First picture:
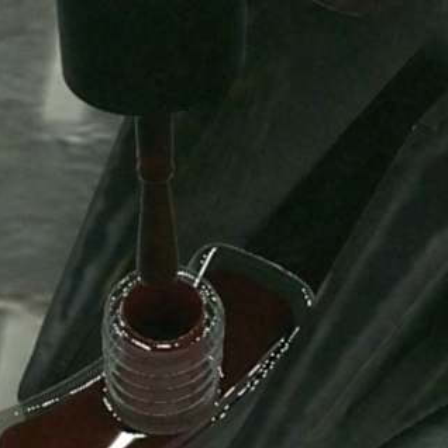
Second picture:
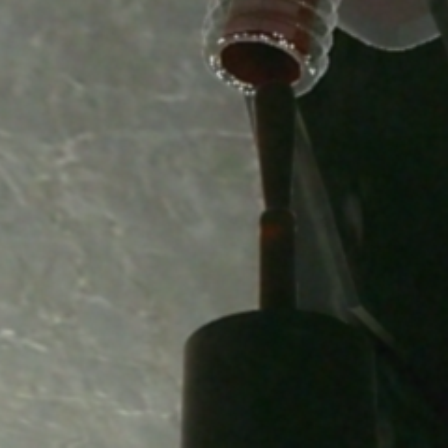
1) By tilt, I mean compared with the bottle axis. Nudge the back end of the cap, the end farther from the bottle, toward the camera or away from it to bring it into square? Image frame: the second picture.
Away from it
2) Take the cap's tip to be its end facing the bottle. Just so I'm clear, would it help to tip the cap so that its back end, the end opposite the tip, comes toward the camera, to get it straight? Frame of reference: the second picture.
No
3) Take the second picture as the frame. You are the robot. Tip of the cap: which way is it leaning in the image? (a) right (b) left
b
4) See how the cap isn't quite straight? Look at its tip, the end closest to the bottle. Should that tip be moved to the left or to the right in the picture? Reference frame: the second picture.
Right
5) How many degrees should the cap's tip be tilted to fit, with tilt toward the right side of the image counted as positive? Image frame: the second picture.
12°
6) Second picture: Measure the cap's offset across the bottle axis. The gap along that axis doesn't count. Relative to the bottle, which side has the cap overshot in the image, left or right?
Right
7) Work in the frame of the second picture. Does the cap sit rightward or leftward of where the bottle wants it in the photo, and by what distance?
Rightward, 1.8 mm
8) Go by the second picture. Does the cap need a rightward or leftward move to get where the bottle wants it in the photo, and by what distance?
Leftward, 1.8 mm
